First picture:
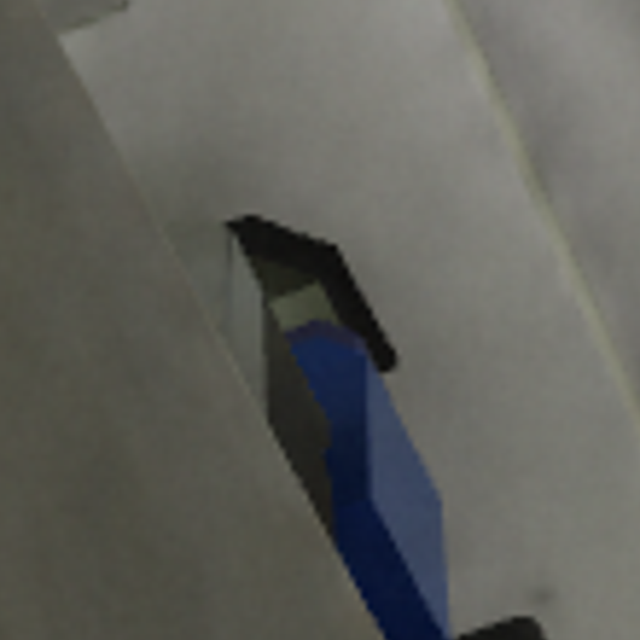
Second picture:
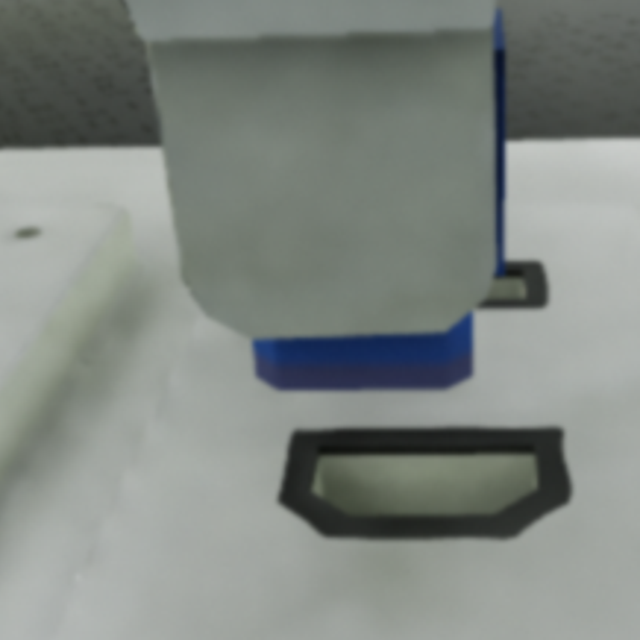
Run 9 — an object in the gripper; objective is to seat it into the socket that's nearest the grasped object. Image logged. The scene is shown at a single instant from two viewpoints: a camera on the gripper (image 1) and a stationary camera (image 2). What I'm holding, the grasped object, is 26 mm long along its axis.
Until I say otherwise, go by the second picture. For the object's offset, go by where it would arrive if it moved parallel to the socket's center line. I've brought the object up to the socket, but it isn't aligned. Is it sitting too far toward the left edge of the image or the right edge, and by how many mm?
The left edge, 4 mm
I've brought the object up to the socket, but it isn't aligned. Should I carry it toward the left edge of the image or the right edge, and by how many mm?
The right edge, 4 mm
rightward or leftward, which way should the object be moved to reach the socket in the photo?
rightward
